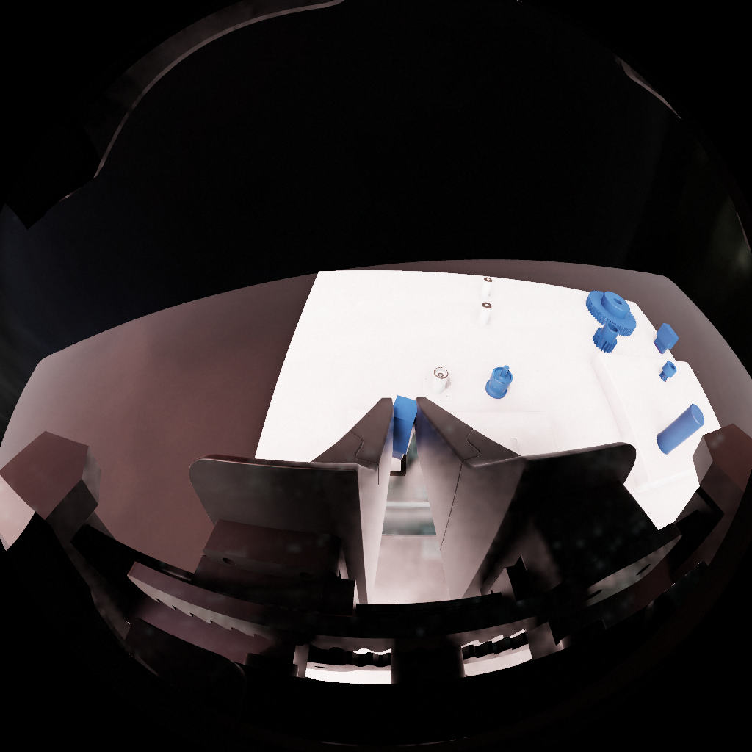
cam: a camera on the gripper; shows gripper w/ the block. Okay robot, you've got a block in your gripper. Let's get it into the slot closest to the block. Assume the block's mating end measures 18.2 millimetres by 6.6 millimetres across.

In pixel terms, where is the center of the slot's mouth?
(393, 452)
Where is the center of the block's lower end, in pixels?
(401, 440)
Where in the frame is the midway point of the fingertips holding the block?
(400, 410)
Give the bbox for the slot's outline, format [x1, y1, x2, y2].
[385, 434, 401, 471]
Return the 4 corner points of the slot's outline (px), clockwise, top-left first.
(386, 434), (401, 435), (401, 471), (385, 470)
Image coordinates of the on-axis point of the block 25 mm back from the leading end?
(405, 409)
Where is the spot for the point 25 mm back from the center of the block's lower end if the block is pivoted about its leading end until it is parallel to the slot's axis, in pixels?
(404, 410)
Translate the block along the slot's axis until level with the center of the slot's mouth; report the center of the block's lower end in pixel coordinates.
(399, 453)
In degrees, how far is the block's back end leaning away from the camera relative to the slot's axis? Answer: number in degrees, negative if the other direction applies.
0.9
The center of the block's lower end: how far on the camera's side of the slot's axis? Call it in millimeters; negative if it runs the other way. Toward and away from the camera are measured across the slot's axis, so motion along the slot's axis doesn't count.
0.1
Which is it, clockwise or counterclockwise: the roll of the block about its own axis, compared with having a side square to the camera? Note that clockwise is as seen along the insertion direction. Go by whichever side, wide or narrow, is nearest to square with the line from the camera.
Clockwise
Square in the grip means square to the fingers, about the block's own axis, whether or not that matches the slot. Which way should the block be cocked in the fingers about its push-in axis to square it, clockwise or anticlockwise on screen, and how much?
anticlockwise, 20.0°
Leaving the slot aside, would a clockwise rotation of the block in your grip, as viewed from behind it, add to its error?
Yes
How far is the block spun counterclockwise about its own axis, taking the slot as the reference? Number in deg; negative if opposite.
-17.3
